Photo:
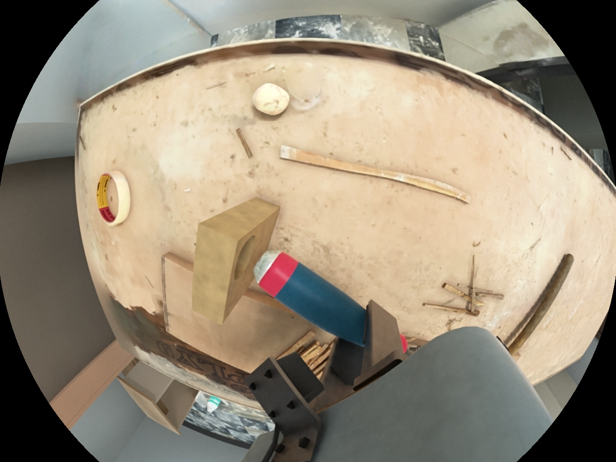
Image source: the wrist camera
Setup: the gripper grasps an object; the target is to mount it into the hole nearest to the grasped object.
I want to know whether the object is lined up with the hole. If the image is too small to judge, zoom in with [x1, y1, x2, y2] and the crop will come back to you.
[180, 150, 420, 390]
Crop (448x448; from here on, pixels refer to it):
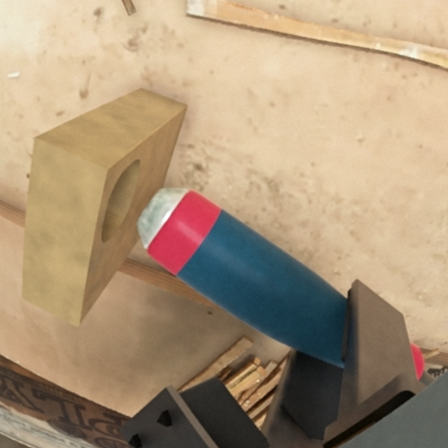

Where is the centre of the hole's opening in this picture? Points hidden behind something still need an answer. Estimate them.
(121, 200)

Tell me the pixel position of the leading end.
(147, 205)

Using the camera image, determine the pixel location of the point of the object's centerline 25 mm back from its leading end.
(198, 241)

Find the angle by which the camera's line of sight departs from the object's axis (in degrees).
85.9°

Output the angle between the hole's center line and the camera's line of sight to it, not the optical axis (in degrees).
75.8°

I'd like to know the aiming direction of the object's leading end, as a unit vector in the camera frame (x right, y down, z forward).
[-0.81, -0.59, -0.03]

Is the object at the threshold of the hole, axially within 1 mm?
no

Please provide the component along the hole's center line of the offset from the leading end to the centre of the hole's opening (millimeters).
11 mm

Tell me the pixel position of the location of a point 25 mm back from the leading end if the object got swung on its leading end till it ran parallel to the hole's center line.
(205, 228)

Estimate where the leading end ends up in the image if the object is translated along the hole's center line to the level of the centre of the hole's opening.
(124, 195)

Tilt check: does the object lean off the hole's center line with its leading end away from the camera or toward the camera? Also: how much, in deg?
toward, 6.4°

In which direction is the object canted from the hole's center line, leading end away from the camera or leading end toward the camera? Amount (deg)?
toward, 6.4°

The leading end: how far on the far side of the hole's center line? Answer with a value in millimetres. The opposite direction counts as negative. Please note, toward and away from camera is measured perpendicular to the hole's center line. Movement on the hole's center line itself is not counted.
0

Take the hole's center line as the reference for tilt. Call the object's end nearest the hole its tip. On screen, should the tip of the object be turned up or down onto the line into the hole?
down

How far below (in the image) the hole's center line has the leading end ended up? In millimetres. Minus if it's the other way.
-3

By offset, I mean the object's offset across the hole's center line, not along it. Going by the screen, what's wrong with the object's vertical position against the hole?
It's high
